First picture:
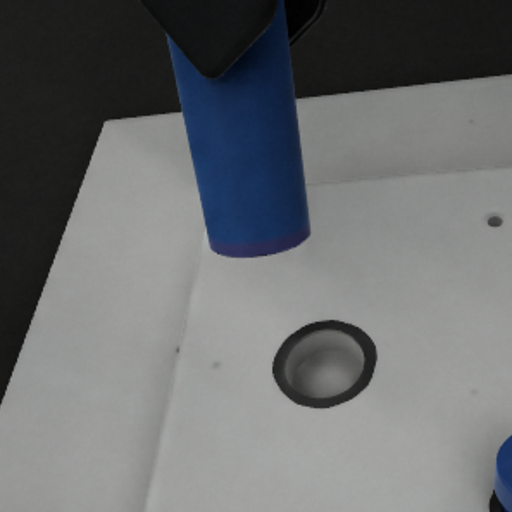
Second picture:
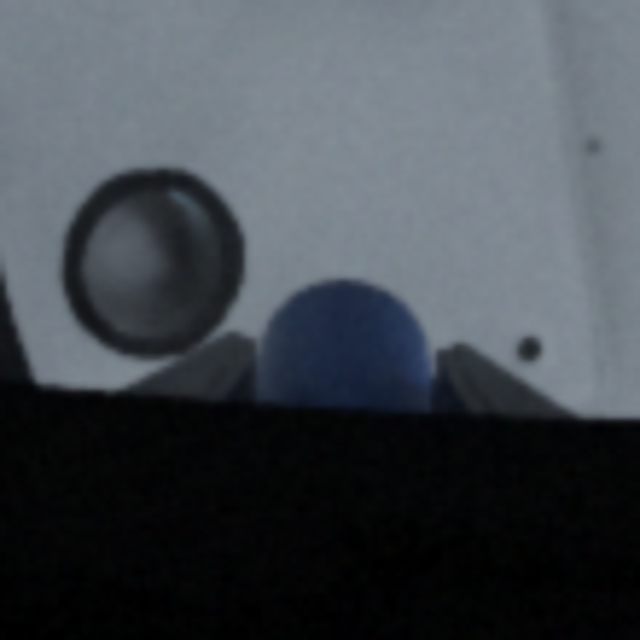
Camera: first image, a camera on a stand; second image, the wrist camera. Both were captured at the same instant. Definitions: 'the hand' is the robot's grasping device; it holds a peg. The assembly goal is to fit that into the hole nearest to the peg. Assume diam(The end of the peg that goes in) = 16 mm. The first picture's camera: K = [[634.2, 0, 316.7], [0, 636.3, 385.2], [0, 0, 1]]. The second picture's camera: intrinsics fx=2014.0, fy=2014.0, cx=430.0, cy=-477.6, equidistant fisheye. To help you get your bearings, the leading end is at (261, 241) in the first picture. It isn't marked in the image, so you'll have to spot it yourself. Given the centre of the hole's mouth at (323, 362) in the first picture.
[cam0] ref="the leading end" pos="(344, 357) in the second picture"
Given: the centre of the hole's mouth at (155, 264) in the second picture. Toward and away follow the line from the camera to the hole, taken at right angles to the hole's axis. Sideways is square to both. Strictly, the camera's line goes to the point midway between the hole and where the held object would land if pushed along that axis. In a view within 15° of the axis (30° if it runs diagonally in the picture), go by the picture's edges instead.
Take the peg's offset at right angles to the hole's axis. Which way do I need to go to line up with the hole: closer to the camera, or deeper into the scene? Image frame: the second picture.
Closer to the camera.

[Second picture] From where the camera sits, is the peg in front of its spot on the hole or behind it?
behind

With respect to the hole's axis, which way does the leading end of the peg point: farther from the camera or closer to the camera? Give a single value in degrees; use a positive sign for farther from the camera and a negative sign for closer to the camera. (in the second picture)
23

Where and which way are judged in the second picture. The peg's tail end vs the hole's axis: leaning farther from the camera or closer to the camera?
closer

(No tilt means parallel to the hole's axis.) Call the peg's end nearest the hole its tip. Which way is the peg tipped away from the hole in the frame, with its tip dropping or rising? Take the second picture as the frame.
rising

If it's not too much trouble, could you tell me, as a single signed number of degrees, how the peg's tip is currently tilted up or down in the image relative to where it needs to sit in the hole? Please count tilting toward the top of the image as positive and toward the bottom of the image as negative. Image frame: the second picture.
+16°
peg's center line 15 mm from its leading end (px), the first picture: (244, 140)
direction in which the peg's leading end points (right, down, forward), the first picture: [0.11, 0.86, 0.50]
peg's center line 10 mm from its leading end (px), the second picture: (343, 390)
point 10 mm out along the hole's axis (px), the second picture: (190, 280)
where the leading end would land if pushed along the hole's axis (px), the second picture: (182, 288)
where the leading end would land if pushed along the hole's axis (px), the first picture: (306, 373)
